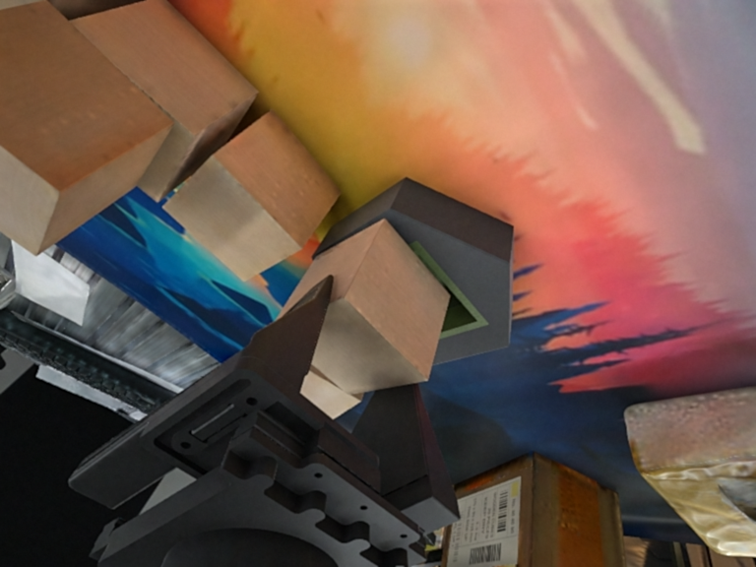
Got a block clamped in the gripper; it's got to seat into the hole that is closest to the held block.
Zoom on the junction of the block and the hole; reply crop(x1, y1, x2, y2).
crop(200, 20, 550, 370)
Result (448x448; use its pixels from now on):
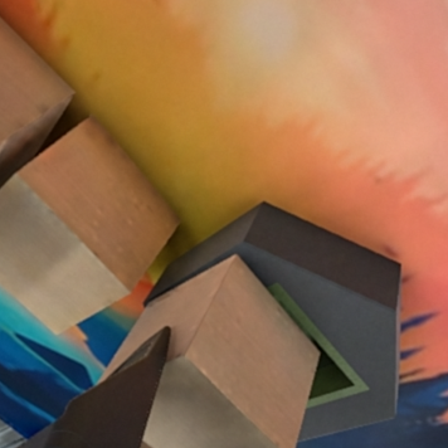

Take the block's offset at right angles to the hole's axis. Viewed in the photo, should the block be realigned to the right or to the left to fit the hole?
Right

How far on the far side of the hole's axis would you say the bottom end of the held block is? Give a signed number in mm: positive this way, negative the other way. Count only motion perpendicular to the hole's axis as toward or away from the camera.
-16

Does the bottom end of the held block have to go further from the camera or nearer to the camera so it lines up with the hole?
further

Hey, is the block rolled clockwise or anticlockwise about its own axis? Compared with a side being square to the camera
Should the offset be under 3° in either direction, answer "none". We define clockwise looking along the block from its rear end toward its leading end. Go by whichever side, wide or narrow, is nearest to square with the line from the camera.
clockwise

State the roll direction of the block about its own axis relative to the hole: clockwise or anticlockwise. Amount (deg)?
clockwise, 1°
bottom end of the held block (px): x=232, y=326
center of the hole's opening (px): x=268, y=361
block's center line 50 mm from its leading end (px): x=194, y=411
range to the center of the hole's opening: 24.4 cm
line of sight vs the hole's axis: 48°
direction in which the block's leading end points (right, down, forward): [0.31, -0.68, 0.67]
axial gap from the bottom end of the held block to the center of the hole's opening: 2 mm
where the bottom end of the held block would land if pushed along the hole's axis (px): x=233, y=323
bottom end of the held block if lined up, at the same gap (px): x=267, y=365
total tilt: 1°
